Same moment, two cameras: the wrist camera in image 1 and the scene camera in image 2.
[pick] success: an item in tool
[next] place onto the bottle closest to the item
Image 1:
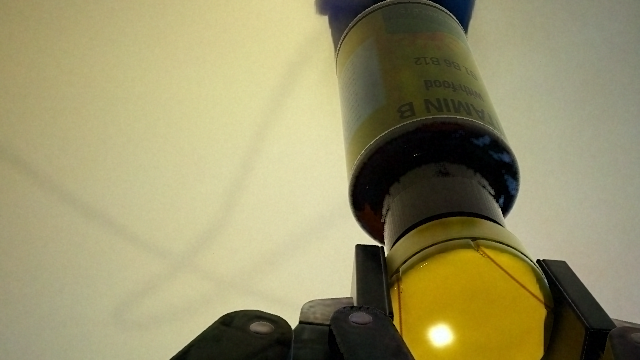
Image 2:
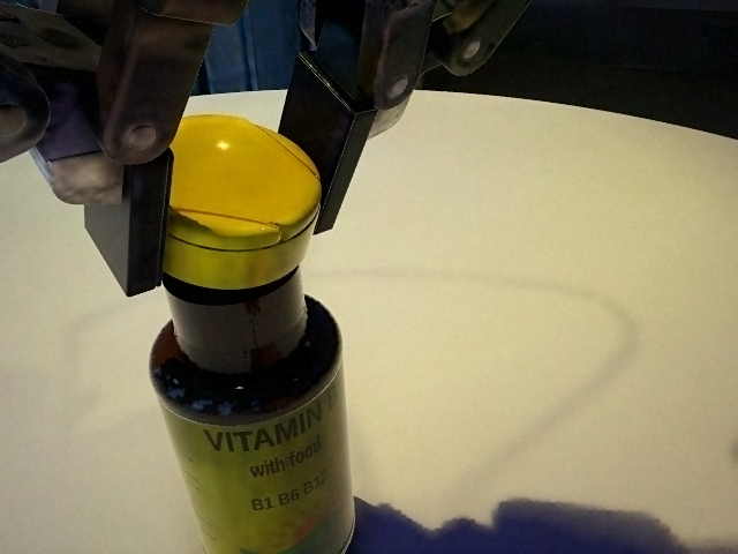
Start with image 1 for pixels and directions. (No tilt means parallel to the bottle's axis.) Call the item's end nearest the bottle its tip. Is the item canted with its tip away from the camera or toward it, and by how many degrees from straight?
Tip away from the camera, 18°
